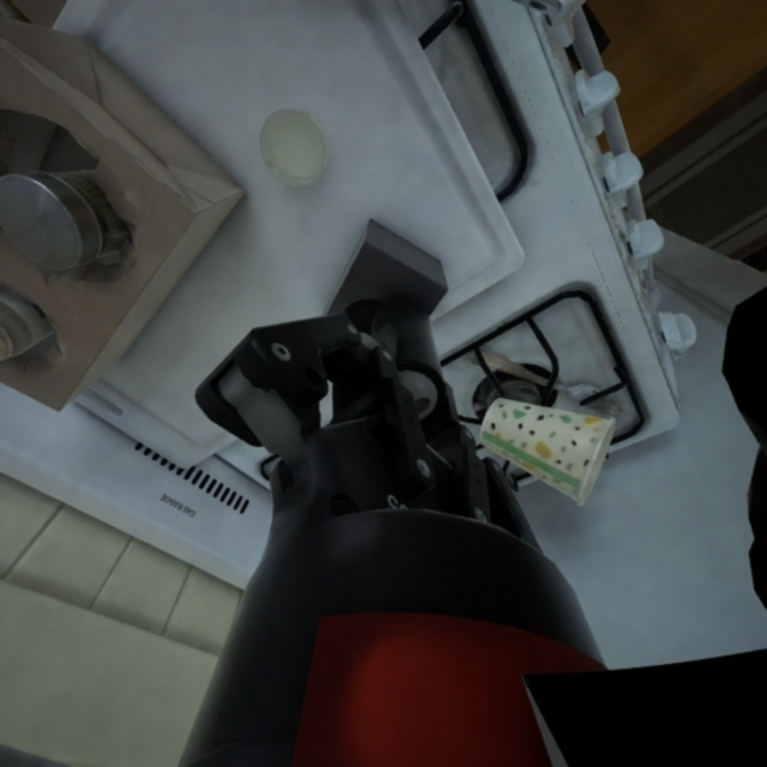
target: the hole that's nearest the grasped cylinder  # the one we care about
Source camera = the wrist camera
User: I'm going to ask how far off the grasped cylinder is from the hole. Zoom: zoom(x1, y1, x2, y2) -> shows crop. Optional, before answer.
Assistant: zoom(290, 260, 500, 470)
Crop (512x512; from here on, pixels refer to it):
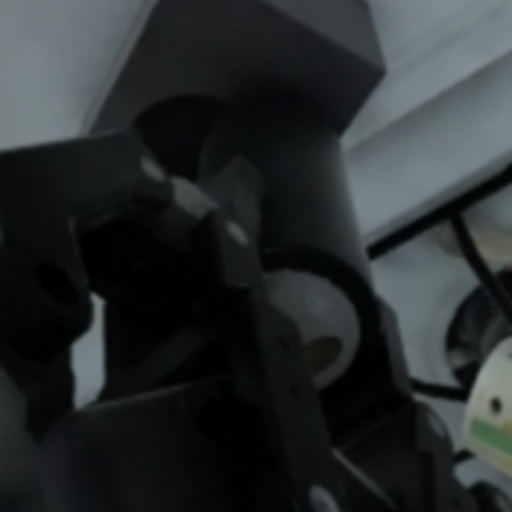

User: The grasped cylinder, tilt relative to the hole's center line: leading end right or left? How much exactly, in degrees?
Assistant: 0°

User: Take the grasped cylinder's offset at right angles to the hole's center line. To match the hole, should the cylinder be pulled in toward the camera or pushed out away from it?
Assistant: Pushed out

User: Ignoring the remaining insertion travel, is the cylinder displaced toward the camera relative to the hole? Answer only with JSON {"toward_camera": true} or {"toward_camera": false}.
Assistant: {"toward_camera": true}

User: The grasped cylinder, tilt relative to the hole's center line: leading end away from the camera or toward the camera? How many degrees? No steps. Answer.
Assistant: 8° away

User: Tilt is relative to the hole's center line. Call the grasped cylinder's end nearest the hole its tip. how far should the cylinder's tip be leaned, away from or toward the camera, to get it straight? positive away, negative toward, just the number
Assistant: -8°
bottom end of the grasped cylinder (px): (272, 169)
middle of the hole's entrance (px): (194, 166)
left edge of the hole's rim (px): (117, 162)
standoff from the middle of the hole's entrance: 4 mm
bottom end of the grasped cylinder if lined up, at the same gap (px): (194, 174)
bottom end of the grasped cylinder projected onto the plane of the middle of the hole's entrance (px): (272, 162)
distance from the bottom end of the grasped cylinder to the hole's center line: 22 mm
